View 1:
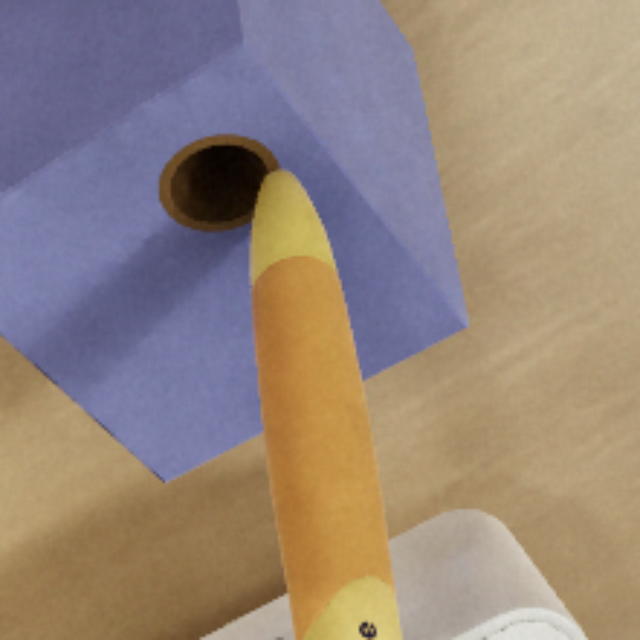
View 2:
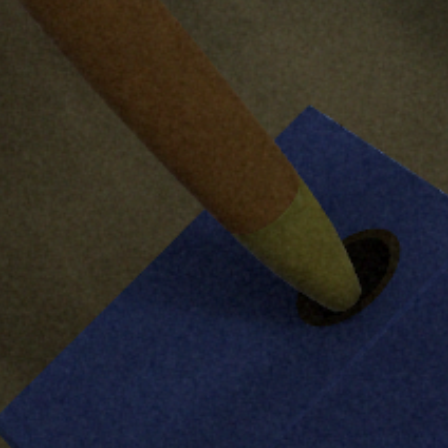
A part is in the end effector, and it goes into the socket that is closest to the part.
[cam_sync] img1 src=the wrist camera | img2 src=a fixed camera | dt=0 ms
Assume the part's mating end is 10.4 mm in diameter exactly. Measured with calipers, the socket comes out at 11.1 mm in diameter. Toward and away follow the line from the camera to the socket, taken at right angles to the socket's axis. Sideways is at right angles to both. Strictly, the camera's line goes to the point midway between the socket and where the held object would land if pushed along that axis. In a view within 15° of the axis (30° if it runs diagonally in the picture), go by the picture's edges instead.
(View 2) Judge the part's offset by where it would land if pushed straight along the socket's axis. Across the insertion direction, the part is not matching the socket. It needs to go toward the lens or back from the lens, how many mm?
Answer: Back from the lens, 6.3 mm.

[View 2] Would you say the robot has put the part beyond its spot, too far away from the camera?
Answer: No

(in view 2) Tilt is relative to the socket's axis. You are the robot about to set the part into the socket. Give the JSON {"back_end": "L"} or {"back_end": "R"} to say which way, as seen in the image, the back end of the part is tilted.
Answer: {"back_end": "R"}

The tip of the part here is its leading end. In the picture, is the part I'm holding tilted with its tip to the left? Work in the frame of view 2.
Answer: Yes
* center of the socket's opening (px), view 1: (219, 184)
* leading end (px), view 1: (279, 183)
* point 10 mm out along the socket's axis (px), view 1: (228, 250)
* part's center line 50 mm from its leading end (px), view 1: (332, 539)
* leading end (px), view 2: (346, 298)
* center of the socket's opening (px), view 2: (348, 276)
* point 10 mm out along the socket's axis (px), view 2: (295, 219)
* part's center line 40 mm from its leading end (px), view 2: (127, 45)
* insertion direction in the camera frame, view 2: [0.51, 0.65, 0.56]
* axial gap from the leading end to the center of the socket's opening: 2.1 mm
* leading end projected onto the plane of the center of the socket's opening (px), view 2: (357, 310)
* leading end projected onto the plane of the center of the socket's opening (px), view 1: (277, 169)

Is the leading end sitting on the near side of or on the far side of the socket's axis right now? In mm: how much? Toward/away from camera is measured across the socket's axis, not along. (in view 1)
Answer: near side, 0.5 mm

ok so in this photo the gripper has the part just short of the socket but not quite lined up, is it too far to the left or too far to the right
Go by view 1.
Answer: too far to the right

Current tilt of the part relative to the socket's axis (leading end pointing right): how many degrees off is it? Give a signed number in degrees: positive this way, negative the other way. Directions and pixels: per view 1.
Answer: 0.2
